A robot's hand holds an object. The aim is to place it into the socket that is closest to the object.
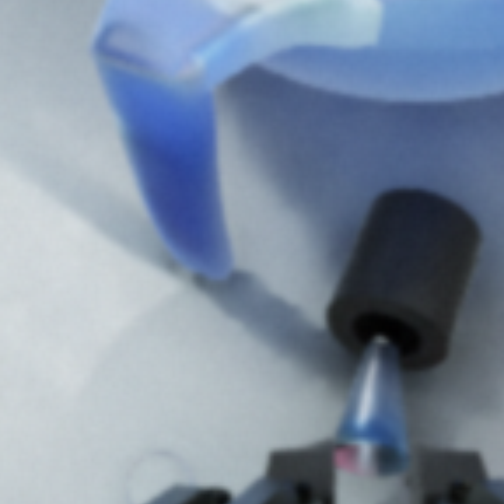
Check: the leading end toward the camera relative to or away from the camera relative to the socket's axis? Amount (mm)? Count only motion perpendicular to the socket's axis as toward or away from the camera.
away, 0.1 mm
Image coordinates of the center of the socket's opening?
(386, 335)
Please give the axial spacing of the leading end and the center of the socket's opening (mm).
1.7 mm
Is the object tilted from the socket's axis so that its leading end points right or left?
left
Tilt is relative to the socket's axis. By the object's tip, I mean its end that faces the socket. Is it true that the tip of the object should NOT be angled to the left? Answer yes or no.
yes
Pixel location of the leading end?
(383, 340)
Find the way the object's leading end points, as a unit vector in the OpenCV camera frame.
[0.12, -0.83, 0.55]
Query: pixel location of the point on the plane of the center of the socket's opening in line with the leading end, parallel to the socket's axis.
(385, 334)
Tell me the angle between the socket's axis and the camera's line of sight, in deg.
59°
